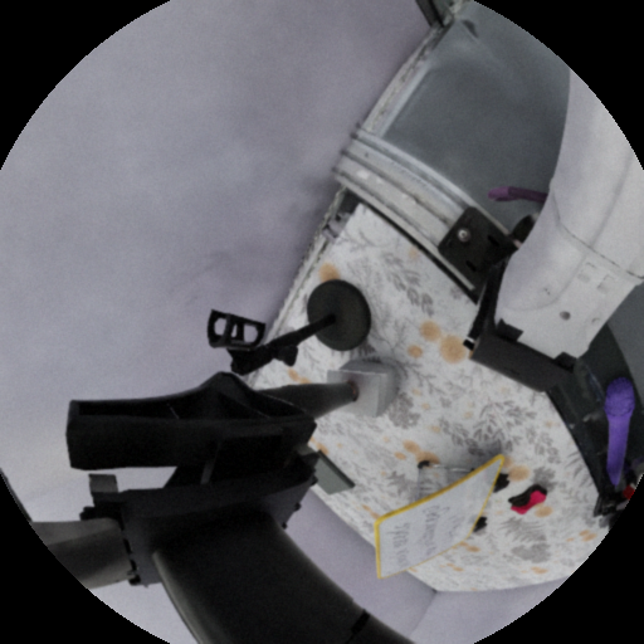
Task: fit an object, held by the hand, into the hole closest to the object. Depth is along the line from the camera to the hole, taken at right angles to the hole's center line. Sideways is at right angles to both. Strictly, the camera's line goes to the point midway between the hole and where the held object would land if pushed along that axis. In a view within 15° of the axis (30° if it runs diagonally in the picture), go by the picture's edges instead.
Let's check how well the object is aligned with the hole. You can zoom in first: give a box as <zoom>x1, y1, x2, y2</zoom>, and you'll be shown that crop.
<zoom>260, 340, 390, 470</zoom>
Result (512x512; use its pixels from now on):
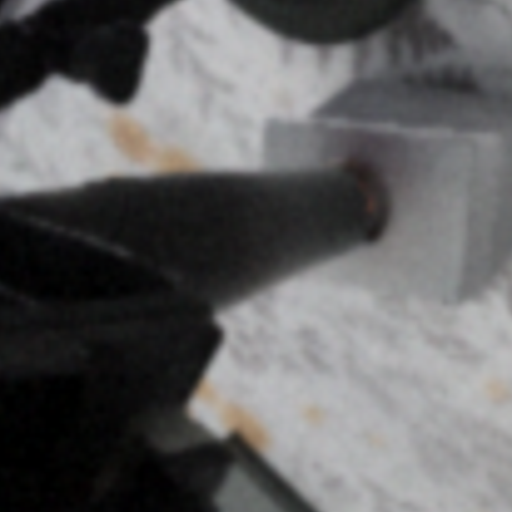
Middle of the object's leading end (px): [338, 209]
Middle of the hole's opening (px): [345, 205]
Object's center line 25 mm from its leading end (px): [305, 217]
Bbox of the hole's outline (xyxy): [301, 157, 390, 252]
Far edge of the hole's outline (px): [303, 216]
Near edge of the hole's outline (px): [389, 192]
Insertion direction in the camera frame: [0.49, 0.15, 0.86]
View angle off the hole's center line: 24°
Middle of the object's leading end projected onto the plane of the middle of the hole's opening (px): [341, 208]
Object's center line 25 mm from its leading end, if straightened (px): [307, 217]
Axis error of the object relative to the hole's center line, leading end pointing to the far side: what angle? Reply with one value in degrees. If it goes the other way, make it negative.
-1
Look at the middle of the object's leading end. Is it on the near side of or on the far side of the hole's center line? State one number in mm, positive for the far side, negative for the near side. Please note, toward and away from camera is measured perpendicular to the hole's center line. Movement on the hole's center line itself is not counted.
1.8
